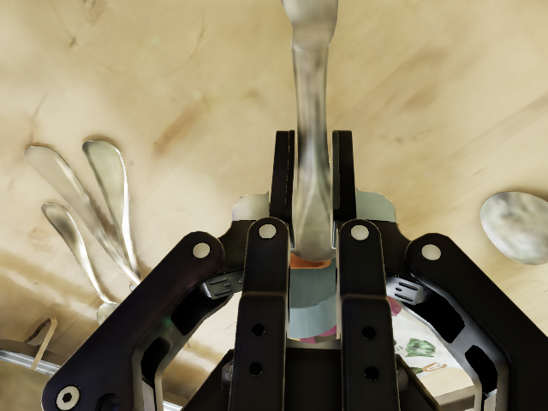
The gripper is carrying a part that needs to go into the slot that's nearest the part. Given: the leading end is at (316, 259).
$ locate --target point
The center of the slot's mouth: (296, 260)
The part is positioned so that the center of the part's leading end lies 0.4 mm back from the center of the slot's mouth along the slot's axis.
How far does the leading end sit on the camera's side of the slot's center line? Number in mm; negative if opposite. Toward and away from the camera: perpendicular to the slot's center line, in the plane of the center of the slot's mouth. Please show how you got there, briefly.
Leading end at (316, 259), slot at (296, 260)
Gap along the axis ≈ 0.4 mm
Pushed straight in, it lands at (316, 260)
Its miss has a component of 0.8 px closer to the camera
Scale that way ≈ 1.56 px/mm
Offset = 0.8 / 1.56 = 0.5 mm
Answer: +0.5
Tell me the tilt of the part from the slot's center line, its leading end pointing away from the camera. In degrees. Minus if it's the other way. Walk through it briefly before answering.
If it were straight, the part would be seen about 39° from end-on
It's seen about 33° from end-on
Its tail end leans 39 - 33 = 6° closer to the camera, so its leading end points farther from the camera
Answer: +6
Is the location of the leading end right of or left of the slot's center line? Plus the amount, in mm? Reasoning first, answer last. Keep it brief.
Leading end at (316, 259), slot at (296, 260)
Gap along the axis ≈ 0.4 mm
Pushed straight in, it lands at (316, 260)
Its miss has a component of 20.5 px right
Scale that way ≈ 1.99 px/mm
Offset = 20.5 / 1.99 = 10.3 mm
Answer: right, 10.3 mm
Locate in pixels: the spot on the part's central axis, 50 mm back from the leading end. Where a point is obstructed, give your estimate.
(314, 193)
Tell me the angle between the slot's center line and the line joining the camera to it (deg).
39 deg
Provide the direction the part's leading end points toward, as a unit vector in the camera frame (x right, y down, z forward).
[0.10, 0.64, 0.76]
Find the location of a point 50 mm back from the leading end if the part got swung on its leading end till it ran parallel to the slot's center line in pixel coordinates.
(314, 185)
